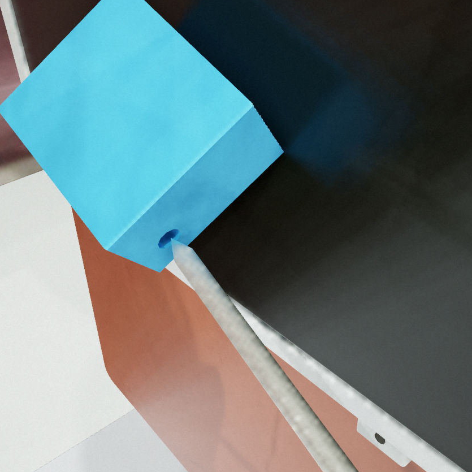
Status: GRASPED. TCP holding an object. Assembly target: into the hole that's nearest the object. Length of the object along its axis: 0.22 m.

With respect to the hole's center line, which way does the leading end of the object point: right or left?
Right
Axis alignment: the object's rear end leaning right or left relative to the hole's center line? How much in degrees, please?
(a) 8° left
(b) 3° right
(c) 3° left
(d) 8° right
c
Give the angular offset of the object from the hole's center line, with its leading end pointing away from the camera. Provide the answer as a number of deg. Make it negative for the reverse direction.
8
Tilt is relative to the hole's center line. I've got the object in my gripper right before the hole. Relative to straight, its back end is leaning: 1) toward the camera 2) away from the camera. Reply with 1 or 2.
1
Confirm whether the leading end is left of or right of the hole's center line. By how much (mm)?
Right, 0.4 mm
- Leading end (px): [170, 237]
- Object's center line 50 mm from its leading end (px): [308, 427]
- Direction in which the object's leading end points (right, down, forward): [-0.54, -0.67, 0.50]
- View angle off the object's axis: 53°
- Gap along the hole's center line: 0.0 mm
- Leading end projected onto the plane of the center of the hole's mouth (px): [170, 237]
